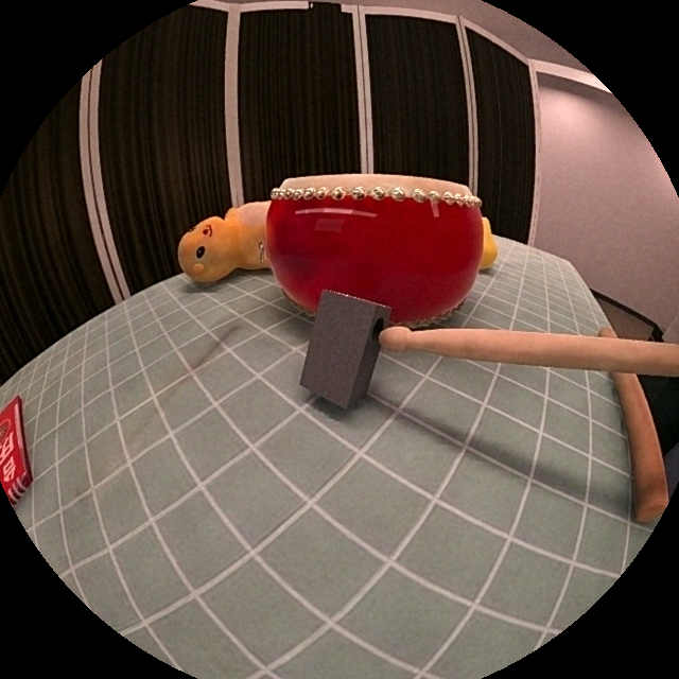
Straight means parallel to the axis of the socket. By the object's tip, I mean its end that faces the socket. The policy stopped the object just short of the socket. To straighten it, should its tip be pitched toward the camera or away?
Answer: Its tip should be pitched toward the camera.
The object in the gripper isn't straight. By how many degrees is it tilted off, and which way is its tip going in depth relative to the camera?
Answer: 9°, tip away from the camera
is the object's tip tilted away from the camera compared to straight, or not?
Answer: yes
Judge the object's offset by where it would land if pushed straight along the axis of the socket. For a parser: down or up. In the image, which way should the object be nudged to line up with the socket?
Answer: up
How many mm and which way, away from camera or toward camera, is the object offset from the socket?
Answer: 2.7 mm away from the camera.
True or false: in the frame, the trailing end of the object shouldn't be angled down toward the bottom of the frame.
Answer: False
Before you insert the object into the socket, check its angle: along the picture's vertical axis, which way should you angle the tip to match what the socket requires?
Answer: Up
